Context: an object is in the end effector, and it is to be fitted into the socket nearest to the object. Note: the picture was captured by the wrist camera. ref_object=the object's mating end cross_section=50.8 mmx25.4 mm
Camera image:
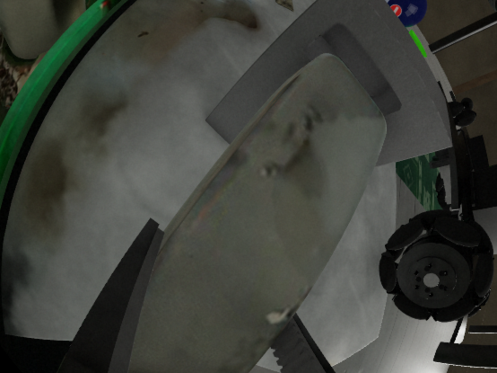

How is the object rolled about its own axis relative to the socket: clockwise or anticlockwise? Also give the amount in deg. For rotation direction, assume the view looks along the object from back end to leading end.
0°

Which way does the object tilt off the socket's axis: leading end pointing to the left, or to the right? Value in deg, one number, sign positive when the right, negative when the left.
3

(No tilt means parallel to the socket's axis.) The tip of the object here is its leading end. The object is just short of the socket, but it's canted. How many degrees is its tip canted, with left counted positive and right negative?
-3°

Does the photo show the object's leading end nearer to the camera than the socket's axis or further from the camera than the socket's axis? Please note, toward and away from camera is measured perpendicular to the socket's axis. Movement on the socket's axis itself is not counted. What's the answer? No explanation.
Further

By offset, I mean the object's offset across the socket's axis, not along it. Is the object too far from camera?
Yes

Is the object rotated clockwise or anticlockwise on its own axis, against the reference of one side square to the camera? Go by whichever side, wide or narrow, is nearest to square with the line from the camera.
Clockwise

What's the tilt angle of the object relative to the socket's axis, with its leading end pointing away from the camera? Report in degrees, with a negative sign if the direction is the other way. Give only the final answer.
-9

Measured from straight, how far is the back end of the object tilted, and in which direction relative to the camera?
9°, away from the camera

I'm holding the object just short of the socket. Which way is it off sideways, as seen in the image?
Left.

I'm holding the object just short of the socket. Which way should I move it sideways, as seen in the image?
Right.
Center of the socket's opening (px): (354, 77)
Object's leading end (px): (345, 94)
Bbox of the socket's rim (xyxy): [301, 19, 404, 124]
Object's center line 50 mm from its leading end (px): (297, 177)
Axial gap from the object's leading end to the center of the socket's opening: 4.9 mm
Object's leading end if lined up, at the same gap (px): (352, 82)
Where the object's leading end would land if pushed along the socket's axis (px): (347, 89)
